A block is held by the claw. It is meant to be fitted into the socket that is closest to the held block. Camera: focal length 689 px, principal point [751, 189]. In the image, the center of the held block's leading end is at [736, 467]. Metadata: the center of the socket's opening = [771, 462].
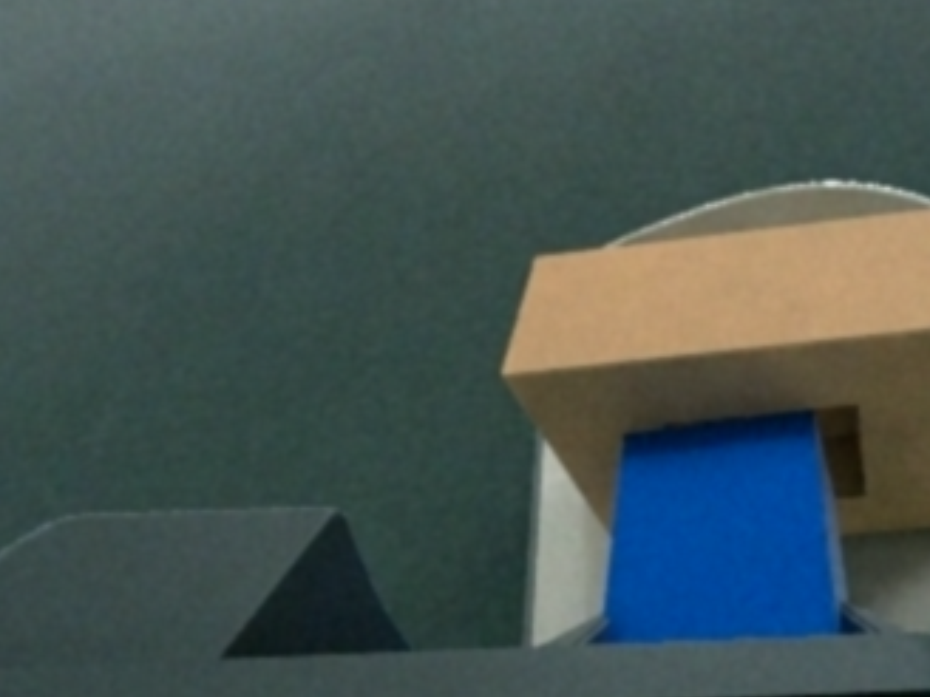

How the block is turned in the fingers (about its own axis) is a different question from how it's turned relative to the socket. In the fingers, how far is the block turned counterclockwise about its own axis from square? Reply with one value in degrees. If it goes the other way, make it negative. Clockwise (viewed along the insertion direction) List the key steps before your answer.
Across its leading end, its midline runs from [649, 478] to [824, 456]
Square in the fingers, that would run from [646, 469] to [824, 466]
So it's rolled about 12° counterclockwise
So: 12
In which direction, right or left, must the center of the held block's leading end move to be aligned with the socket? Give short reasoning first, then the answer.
Leading end at [736, 467], socket at [771, 462]
Gap along the axis ≈ 0.8 mm
Pushed straight in, it lands at [736, 464]
Its miss has a component of 35.5 px left
Scale that way ≈ 4.02 px/mm
Offset = 35.5 / 4.02 = 8.8 mm
So: right
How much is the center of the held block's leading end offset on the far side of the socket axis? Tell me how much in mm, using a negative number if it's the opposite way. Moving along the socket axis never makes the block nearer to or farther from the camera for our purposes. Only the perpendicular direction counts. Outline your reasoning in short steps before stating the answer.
Leading end at [736, 467], socket at [771, 462]
Gap along the axis ≈ 0.8 mm
Pushed straight in, it lands at [736, 464]
Its miss has a component of 0.8 px to the far side
Scale that way ≈ 2.0 px/mm
Offset = 0.8 / 2.0 = 0.4 mm
So: 0.4
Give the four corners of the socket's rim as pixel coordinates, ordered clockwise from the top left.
[661, 423], [858, 404], [866, 496], [699, 511]
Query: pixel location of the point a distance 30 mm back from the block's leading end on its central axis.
[738, 601]
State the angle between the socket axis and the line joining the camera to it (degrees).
63°
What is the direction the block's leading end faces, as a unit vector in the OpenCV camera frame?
[-0.03, -0.65, 0.76]
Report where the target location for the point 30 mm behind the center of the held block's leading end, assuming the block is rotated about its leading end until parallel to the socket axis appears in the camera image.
[736, 601]
